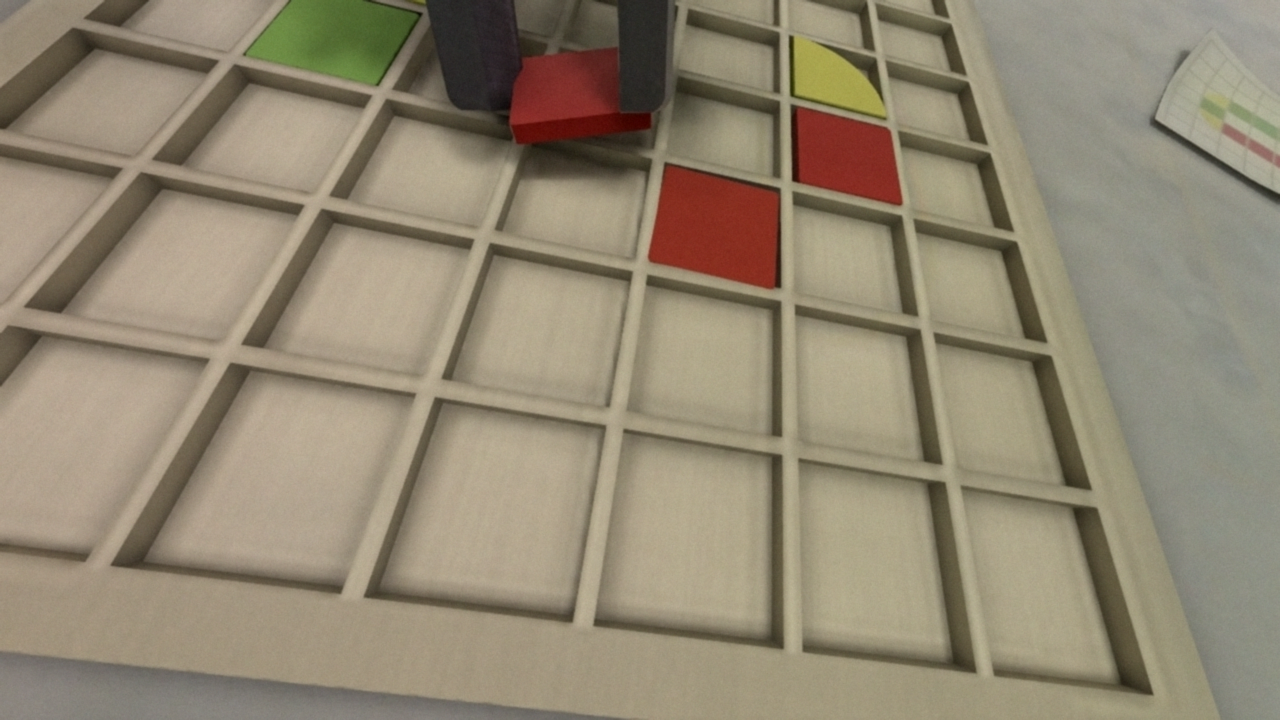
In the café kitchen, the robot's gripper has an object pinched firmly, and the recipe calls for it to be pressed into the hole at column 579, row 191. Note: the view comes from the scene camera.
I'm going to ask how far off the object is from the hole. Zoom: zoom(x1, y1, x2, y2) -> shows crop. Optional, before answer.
zoom(350, 0, 730, 380)
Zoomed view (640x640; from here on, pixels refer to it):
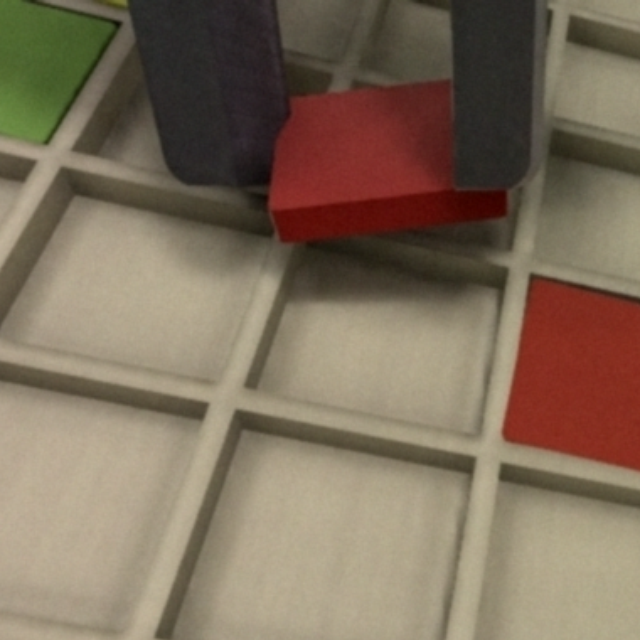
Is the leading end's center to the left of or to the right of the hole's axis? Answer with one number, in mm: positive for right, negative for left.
0.6
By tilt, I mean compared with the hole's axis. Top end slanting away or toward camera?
away
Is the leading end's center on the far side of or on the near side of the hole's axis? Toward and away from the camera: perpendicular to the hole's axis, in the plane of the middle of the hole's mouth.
Far side
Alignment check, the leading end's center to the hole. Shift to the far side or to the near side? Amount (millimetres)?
Near side, 17.9 mm
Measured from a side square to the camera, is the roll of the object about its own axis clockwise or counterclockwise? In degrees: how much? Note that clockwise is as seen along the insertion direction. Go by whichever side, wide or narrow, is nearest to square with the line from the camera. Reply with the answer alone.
Clockwise, 3°
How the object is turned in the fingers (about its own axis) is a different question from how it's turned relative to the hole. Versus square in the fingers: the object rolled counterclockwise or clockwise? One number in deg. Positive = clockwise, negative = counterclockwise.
-13
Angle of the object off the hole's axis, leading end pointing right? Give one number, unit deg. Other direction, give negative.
10
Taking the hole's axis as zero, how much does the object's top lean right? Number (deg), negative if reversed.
-10
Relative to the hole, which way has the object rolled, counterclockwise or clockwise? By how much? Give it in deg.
Counterclockwise, 14°
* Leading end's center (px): (390, 171)
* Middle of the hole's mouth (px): (386, 322)
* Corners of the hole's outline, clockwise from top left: (301, 220), (510, 267), (481, 436), (241, 388)
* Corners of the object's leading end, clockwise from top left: (289, 133), (484, 110), (509, 216), (278, 244)
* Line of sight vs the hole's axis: 45°
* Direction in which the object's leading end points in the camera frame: [0.05, 0.50, 0.86]
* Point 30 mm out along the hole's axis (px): (383, 15)
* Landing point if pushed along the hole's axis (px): (390, 215)
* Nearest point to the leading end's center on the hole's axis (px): (386, 282)
